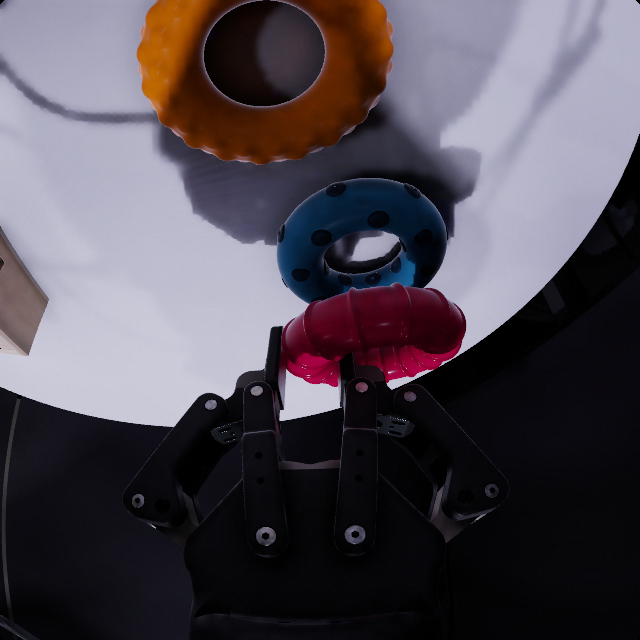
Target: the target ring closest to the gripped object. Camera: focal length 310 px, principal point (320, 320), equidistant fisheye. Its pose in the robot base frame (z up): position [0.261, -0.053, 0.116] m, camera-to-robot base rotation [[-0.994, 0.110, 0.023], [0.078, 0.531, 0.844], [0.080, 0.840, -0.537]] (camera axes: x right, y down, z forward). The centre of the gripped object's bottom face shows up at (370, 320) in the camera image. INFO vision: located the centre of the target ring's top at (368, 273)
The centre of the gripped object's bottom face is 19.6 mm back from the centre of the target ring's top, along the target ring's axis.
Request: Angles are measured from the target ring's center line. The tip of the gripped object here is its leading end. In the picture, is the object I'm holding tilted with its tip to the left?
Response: No
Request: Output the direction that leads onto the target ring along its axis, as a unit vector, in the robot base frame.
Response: [0.00, 0.00, -1.00]
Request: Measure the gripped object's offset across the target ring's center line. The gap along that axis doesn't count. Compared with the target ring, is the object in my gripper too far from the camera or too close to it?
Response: It's too far from the camera.
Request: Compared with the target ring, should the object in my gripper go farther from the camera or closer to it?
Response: It should go closer to the camera.
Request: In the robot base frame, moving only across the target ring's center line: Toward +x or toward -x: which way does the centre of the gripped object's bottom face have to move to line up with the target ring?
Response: -x
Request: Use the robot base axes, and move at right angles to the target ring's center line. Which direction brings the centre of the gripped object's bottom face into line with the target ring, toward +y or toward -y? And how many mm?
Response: 14.5 mm -y
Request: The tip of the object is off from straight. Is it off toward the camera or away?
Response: toward
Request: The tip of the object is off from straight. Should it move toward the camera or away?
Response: away
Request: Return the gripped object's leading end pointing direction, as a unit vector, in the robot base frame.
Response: [-0.01, -0.14, -0.99]
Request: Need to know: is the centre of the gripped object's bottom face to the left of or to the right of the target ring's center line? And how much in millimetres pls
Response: 4.1 mm left
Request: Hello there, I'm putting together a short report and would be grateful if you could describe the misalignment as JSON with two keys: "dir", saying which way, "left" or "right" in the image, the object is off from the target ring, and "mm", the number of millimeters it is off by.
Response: {"dir": "left", "mm": 4.1}
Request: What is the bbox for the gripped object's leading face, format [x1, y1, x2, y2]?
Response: [294, 280, 443, 346]
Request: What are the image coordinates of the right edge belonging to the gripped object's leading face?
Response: (444, 307)
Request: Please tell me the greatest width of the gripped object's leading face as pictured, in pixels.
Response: 151
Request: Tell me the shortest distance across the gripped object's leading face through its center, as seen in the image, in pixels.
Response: 62
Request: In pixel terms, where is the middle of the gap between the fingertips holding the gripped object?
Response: (310, 336)
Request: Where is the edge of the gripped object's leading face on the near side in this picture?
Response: (360, 282)
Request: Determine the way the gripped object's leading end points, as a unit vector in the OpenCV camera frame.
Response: [-0.08, -0.91, 0.41]
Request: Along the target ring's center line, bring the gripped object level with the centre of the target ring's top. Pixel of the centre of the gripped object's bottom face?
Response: (364, 290)
